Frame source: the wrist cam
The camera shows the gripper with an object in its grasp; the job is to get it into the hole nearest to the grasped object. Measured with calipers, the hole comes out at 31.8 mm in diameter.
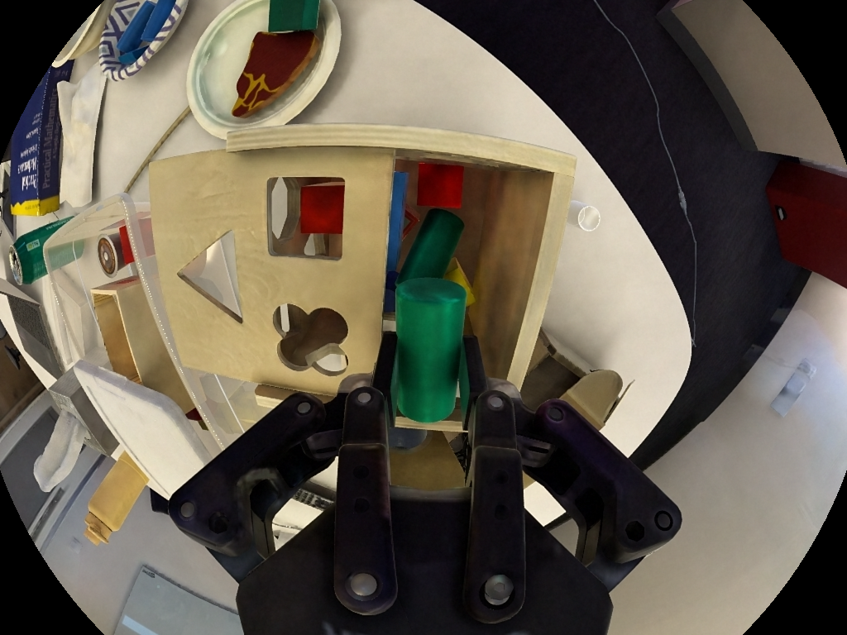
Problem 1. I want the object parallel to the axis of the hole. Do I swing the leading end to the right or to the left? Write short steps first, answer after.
Leading end at (426, 403)
50 mm back along its center line: (429, 311)
If it were straight, that would be at (439, 312)
The difference has a component of 9.8 px to the left
At about 2.44 px/mm, that's 9.8 / 2.44 = 4.0 mm
Its back end leans asin(4.0 / 50) = 5° that way, so its leading end points to the right
So: left
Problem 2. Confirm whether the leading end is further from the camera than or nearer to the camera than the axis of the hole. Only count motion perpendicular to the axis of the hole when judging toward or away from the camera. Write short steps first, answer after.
Leading end at (426, 403), hole at (401, 429)
Gap along the axis ≈ 38.4 mm
Pushed straight in, it lands at (418, 451)
Its miss has a component of 19.6 px nearer to the camera
Scale that way ≈ 1.25 px/mm
Offset = 19.6 / 1.25 = 15.7 mm
So: nearer
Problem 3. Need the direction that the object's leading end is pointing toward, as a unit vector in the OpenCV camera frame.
[-0.03, 0.90, 0.44]
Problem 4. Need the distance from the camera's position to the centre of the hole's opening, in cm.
19.3 cm
